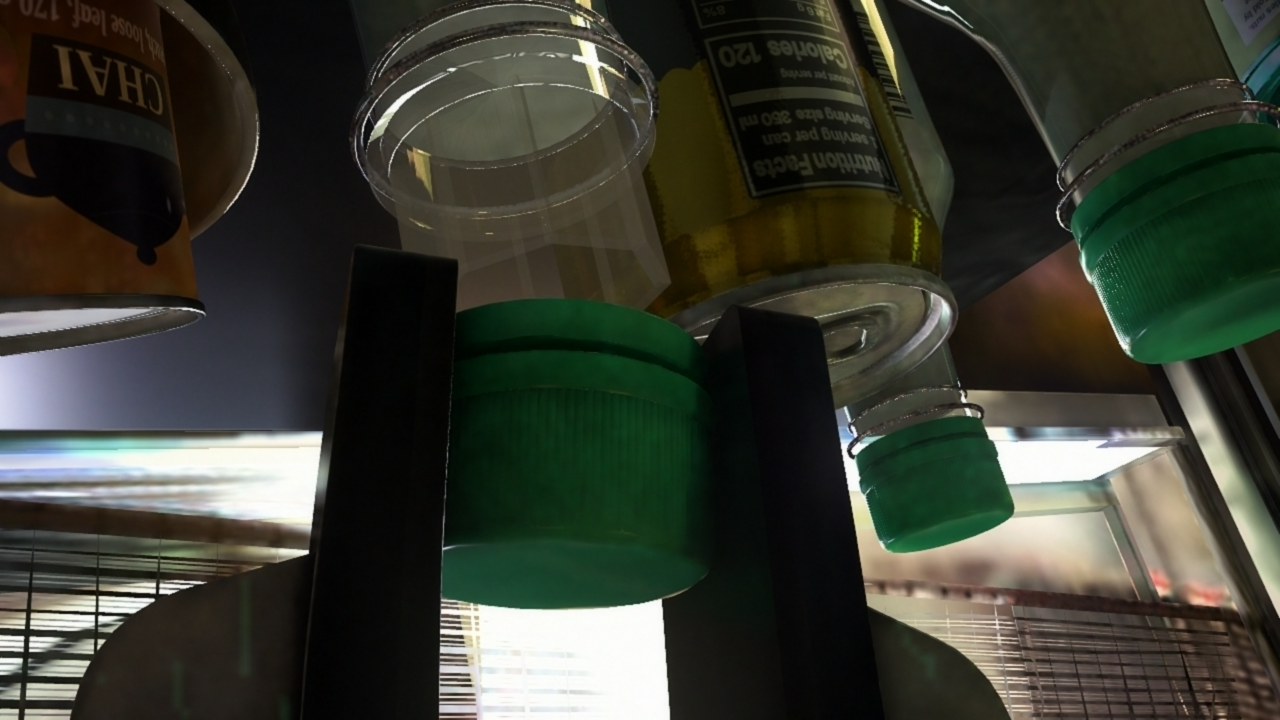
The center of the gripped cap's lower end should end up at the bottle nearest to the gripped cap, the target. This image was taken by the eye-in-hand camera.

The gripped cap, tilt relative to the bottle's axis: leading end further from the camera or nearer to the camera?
Further

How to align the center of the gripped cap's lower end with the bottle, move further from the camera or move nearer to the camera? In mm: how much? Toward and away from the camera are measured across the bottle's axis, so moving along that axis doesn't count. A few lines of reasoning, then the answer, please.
Leading end at (558, 365), bottle at (545, 301)
Gap along the axis ≈ 3.4 mm
Pushed straight on, it lands at (550, 329)
Its miss has a component of 28.8 px further from the camera
Scale that way ≈ 5.27 px/mm
Offset = 28.8 / 5.27 = 5.5 mm
Answer: Nearer, 5.5 mm

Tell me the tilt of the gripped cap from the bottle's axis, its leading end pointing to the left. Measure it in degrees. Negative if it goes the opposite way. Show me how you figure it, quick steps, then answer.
Leading end at (558, 365)
10 mm back along its center line: (556, 478)
If it were straight, that would be at (583, 476)
The difference has a component of 26.7 px to the left
At about 12.43 px/mm, that's 26.7 / 12.43 = 2.1 mm
Its rear end leans asin(2.1 / 10) = 12° that way, so its leading end points to the right
Answer: -12
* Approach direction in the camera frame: [-0.22, -0.89, 0.39]
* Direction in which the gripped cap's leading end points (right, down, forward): [-0.01, -0.91, 0.42]
